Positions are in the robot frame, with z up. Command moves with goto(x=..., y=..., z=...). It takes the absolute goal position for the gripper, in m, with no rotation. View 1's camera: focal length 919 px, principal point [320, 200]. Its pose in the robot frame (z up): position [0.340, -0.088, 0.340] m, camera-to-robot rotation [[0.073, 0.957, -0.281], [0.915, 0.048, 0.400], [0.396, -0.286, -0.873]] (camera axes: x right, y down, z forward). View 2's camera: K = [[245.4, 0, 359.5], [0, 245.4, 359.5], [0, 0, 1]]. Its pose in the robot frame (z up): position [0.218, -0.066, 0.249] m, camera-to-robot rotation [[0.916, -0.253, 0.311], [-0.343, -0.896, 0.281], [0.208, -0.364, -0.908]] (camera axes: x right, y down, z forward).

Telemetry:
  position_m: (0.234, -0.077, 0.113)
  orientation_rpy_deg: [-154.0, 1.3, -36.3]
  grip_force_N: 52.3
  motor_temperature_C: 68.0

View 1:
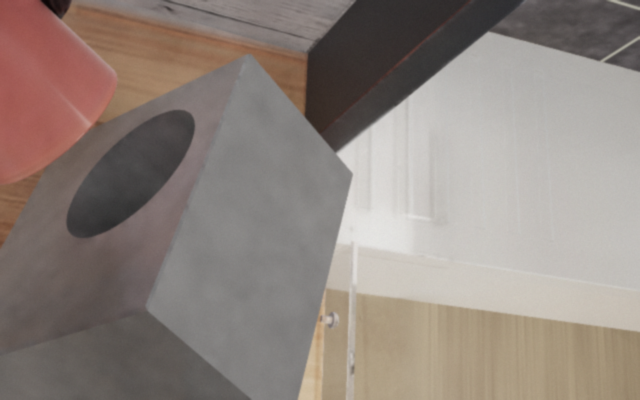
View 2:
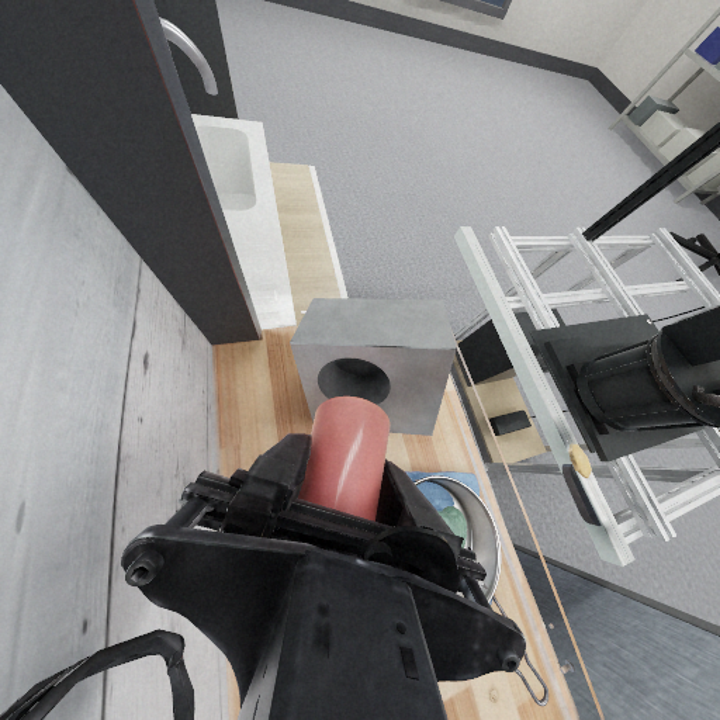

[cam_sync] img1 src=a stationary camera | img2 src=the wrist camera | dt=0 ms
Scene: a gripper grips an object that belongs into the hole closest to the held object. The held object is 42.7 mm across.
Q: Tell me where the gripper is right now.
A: (0.234, -0.077, 0.113)
